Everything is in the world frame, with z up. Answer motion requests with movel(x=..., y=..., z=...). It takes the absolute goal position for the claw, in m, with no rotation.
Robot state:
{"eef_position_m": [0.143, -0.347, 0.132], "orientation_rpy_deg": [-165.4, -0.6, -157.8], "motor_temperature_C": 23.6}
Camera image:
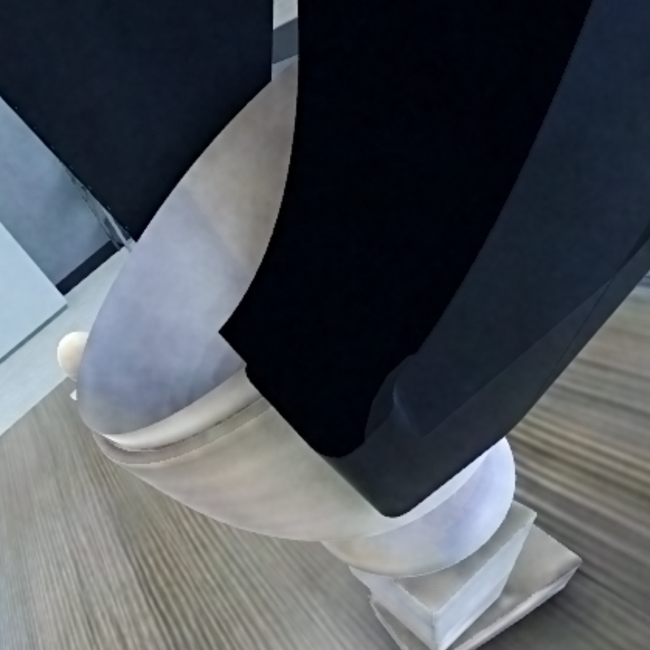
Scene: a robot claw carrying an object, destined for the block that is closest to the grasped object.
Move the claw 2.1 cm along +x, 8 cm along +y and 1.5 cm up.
movel(x=0.164, y=-0.267, z=0.147)

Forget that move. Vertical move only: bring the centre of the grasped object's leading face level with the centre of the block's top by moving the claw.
movel(x=0.143, y=-0.347, z=0.126)
